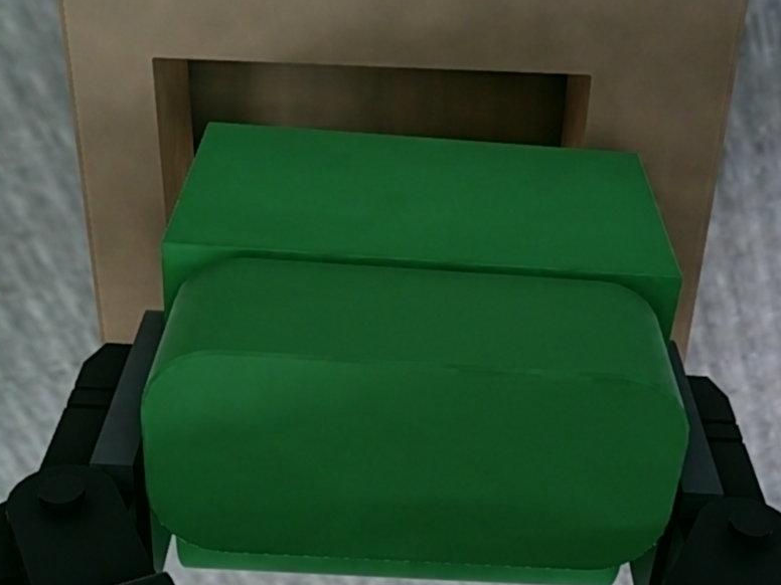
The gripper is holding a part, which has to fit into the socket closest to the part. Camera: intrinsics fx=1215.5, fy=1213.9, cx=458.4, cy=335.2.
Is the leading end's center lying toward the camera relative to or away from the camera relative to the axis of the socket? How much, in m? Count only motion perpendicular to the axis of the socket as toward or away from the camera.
Away, 0.0037 m
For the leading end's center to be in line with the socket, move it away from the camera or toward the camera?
Toward
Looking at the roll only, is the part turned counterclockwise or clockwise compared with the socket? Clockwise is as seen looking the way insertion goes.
Clockwise
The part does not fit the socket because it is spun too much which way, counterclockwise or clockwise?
clockwise
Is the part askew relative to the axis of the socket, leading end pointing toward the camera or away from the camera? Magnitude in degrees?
Toward, 1°
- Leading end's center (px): (411, 320)
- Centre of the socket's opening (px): (371, 259)
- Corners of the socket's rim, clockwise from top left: (151, 57), (591, 74), (552, 426), (182, 416)
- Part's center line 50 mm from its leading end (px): (407, 532)
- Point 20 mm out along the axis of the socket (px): (365, 321)
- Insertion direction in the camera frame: [-0.02, -0.53, 0.85]
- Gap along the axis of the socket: 0.0128 m
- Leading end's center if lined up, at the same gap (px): (367, 297)
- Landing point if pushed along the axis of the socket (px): (412, 281)
